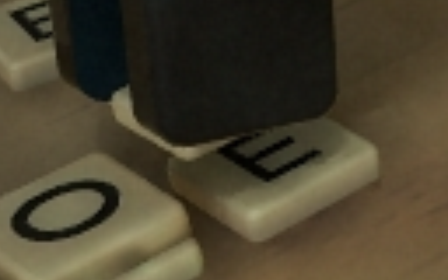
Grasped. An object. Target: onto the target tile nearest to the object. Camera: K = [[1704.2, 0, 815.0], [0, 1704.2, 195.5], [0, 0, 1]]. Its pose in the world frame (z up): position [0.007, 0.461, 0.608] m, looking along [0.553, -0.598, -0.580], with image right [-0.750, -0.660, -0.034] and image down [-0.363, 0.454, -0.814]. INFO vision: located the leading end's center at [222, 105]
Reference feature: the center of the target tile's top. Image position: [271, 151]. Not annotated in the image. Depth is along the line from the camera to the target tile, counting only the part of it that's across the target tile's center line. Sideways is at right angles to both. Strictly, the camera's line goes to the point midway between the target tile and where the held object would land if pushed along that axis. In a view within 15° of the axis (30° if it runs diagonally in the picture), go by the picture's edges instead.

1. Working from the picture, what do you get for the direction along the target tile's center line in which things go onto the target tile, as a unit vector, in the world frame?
[0.00, 0.00, -1.00]

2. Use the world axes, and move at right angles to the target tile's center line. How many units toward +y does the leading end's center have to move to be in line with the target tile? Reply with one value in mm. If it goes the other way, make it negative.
-3

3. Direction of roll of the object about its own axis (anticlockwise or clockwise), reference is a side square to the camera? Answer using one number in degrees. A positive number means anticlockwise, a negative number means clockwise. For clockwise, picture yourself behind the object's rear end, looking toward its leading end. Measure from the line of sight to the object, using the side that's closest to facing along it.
20

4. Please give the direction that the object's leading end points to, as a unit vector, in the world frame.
[-0.12, -0.03, -0.99]

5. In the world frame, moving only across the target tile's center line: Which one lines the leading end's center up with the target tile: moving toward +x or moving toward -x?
-x

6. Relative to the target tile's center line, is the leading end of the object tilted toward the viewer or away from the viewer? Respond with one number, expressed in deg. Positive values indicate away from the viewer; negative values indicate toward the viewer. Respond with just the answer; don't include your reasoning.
-5

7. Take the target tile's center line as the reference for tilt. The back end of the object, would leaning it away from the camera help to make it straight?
No

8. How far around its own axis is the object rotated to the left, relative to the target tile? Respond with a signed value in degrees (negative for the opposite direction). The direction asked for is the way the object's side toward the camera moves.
3

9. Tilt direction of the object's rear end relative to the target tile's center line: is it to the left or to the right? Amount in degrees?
4 degrees left

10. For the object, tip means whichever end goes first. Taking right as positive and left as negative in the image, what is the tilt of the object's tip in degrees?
4°
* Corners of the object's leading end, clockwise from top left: [112, 120], [252, 53], [332, 90], [188, 164]
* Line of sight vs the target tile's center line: 59 degrees
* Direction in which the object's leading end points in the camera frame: [0.14, 0.84, 0.53]
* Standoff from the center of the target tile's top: 7 mm
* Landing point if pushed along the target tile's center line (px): [236, 157]
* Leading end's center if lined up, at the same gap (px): [257, 99]
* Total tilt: 7 degrees
